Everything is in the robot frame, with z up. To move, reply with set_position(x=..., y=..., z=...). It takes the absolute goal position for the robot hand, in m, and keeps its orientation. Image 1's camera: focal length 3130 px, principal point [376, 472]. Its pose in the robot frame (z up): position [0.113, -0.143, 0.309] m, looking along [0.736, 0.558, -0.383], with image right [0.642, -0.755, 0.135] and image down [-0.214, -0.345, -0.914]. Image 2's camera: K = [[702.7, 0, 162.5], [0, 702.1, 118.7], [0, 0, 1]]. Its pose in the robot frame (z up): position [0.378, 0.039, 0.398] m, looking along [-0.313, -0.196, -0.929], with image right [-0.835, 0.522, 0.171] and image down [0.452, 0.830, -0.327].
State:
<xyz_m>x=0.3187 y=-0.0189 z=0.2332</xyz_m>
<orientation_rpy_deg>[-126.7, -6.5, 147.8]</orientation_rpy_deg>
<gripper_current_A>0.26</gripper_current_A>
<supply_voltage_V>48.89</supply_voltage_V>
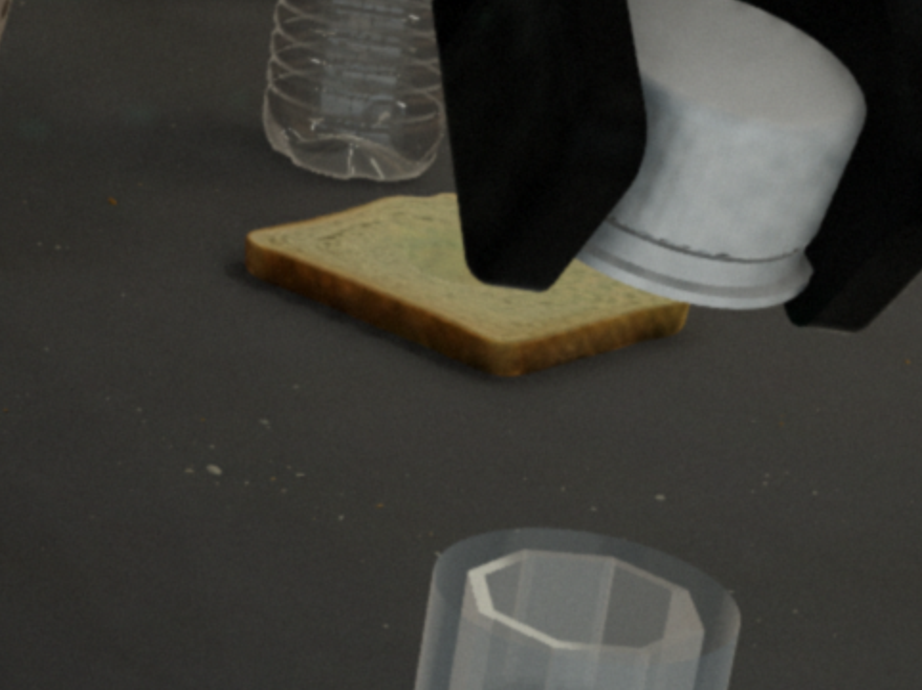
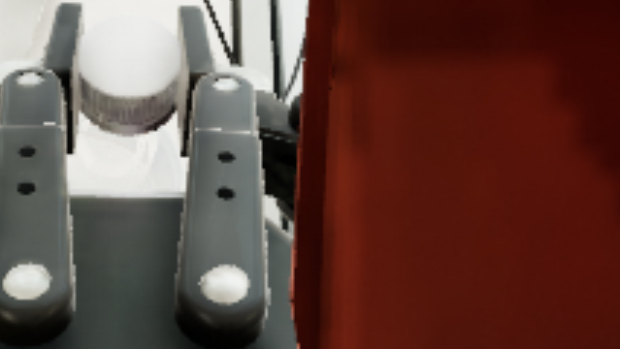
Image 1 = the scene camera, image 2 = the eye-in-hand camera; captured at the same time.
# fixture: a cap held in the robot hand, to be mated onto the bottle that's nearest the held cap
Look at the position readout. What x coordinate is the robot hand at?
0.3187
